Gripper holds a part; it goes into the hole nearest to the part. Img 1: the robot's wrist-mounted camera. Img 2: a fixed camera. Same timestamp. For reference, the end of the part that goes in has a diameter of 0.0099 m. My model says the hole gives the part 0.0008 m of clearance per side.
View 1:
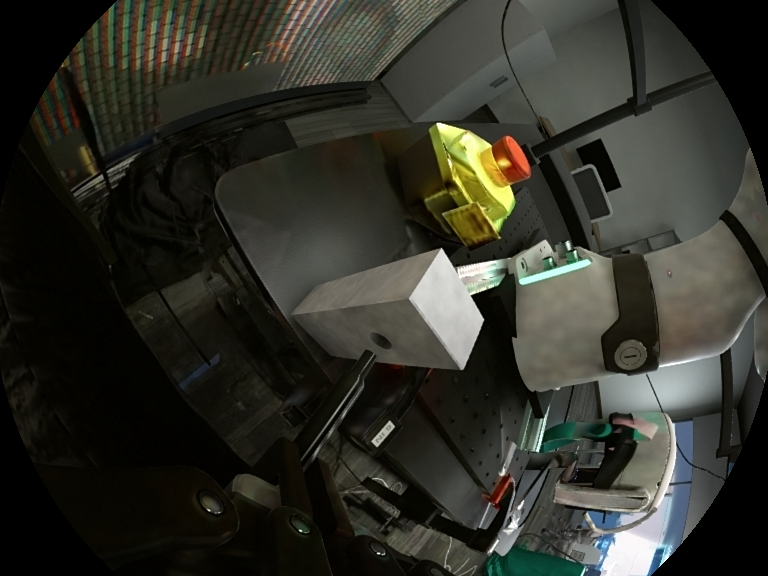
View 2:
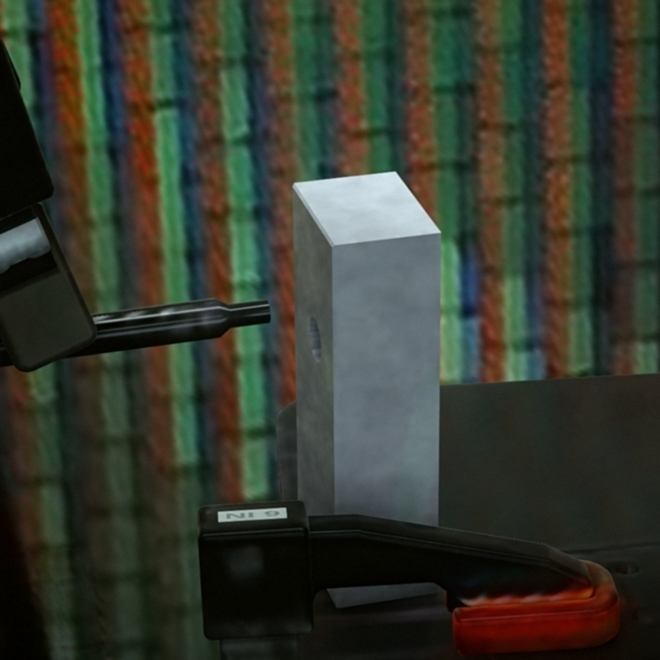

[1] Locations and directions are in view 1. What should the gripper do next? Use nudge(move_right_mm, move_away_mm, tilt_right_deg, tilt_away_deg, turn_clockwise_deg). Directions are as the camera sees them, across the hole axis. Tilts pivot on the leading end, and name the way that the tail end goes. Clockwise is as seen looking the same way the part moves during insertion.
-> nudge(0.3, 8.6, 0, 0, 0)
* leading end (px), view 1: (371, 354)
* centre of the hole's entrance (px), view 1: (380, 341)
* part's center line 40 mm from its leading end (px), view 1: (312, 439)
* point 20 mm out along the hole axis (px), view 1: (355, 377)
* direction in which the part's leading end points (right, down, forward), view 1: [0.50, -0.67, 0.55]
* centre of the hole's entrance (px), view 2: (315, 339)
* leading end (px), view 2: (267, 311)
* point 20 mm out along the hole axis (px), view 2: (237, 349)
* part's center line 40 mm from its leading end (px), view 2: (109, 332)
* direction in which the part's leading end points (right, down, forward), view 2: [0.96, -0.13, 0.23]
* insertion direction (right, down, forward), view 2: [0.97, -0.12, 0.23]
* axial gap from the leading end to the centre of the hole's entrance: 10.9 mm
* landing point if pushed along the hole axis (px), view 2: (310, 306)
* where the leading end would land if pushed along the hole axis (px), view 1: (384, 333)

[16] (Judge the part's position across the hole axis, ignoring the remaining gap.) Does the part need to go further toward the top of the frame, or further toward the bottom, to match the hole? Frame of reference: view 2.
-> Further toward the bottom

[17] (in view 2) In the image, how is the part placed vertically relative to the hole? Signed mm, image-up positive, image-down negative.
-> +8.5 mm
